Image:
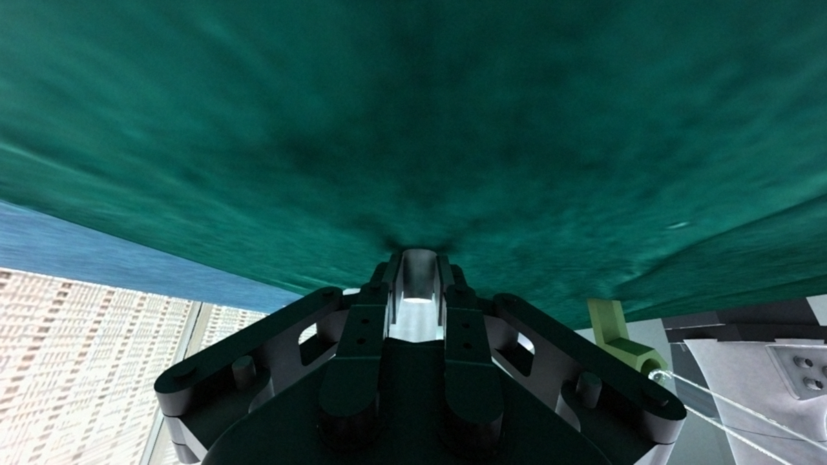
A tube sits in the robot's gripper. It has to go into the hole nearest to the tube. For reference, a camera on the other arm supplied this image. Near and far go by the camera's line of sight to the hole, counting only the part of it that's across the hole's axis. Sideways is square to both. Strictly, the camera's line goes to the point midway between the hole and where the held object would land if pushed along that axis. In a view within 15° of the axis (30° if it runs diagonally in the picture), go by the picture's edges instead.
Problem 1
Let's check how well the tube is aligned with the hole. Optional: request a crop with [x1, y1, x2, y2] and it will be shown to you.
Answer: [540, 235, 770, 465]
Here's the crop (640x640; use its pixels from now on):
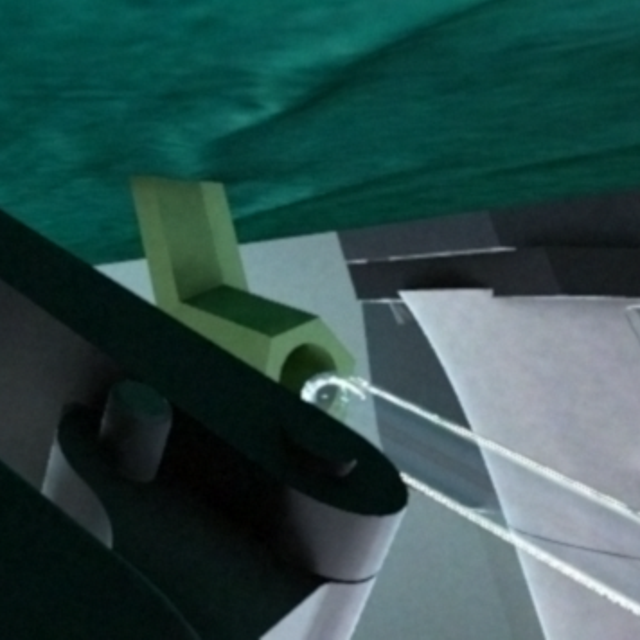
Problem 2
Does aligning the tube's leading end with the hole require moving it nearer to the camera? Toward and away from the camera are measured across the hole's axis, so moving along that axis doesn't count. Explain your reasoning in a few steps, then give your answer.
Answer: Leading end at [312, 391], hole at [308, 381]
Gap along the axis ≈ 10.8 mm
Pushed straight in, it lands at [273, 375]
Its miss has a component of 35.9 px nearer to the camera
Scale that way ≈ 2.67 px/mm
Offset = 35.9 / 2.67 = 13.4 mm
Answer: No
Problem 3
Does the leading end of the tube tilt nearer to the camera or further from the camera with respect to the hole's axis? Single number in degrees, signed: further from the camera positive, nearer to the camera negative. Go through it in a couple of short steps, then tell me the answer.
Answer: If it were straight, the tube would be seen about 56° from end-on
It's seen about 54° from end-on
Its back end leans 56 - 54 = 2° nearer to the camera, so its leading end points further from the camera
Answer: 2
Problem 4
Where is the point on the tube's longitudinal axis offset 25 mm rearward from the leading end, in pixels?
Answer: [414, 445]
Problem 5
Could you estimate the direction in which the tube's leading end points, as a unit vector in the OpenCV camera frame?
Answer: [-0.16, -0.01, 0.99]
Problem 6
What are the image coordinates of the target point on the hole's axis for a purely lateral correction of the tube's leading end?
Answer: [349, 398]
